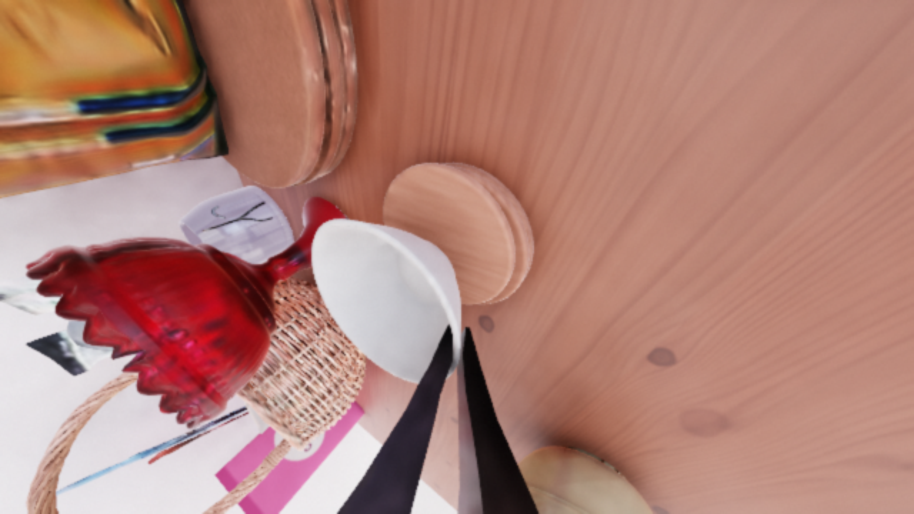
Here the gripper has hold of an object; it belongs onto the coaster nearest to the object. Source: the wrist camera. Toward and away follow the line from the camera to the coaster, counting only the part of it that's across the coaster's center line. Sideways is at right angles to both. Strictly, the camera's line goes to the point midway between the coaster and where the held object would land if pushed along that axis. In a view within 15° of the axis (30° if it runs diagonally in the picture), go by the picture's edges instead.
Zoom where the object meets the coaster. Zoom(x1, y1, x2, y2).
zoom(270, 100, 570, 400)
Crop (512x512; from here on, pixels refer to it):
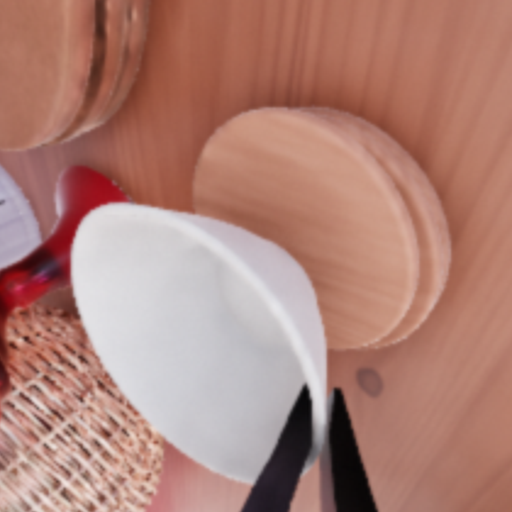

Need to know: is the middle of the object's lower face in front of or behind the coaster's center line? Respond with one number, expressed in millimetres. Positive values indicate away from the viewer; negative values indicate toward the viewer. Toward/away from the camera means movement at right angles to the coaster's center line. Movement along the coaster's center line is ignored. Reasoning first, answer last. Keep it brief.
Leading end at (265,291), coaster at (289,245)
Gap along the axis ≈ 13.5 mm
Pushed straight on, it lands at (289,271)
Its miss has a component of 16.7 px away from the viewer
Scale that way ≈ 1.94 px/mm
Offset = 16.7 / 1.94 = 8.6 mm
So: 8.6

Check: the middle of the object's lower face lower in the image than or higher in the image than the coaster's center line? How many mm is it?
Lower, 6.6 mm

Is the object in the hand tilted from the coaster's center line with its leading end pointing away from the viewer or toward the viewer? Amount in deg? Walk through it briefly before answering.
If it were straight, the object would be seen about 53° from end-on
It's seen about 49° from end-on
Its back end leans 53 - 49 = 4° toward the viewer, so its leading end points away from the viewer
So: Away, 4°

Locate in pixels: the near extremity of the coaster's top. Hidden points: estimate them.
(372,171)

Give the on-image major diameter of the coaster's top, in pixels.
266 px

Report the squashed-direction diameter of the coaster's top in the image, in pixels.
184 px

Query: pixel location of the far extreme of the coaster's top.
(233,294)

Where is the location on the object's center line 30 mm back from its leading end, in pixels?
(202,342)

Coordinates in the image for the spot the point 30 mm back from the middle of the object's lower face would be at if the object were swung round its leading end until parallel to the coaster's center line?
(201,348)
